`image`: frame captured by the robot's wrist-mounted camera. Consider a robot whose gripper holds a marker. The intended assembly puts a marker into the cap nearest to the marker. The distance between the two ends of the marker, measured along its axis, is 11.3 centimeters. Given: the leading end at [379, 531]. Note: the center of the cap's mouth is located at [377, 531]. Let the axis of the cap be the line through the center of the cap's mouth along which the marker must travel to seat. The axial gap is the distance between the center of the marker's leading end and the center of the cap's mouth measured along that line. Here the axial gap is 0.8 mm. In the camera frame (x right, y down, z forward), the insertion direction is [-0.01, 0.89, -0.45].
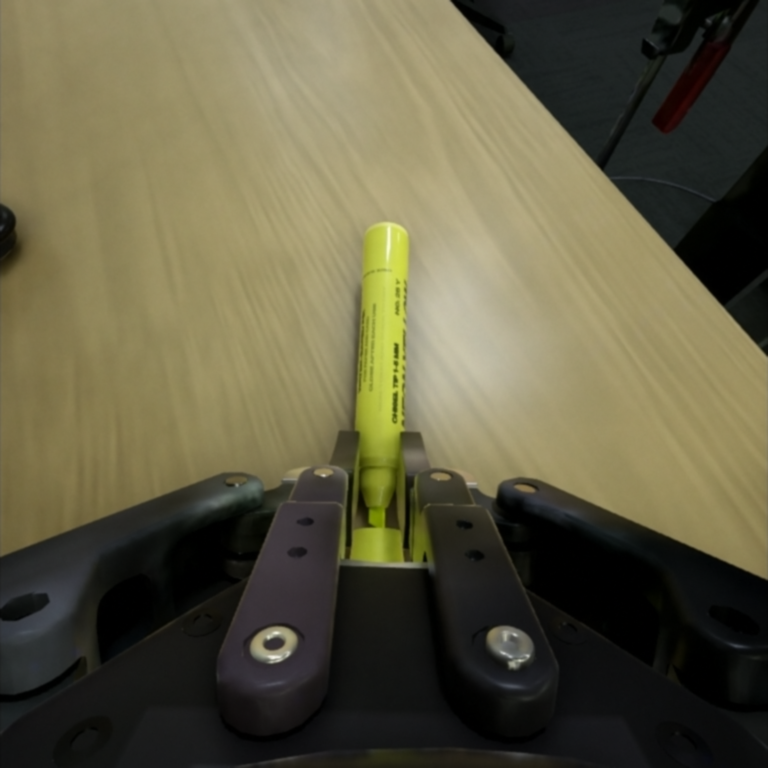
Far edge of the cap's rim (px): [377, 534]
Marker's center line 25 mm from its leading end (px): [381, 453]
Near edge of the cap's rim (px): [377, 528]
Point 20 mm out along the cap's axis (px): [378, 468]
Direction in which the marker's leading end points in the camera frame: [-0.03, 0.94, -0.33]
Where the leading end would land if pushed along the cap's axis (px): [379, 534]

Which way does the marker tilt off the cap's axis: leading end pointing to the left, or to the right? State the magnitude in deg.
1 deg left

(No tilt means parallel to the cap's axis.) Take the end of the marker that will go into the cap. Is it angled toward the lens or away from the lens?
Away from the lens

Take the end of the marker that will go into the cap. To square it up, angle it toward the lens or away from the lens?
Toward the lens

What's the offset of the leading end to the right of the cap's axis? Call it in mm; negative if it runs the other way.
1

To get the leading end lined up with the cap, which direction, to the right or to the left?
Left
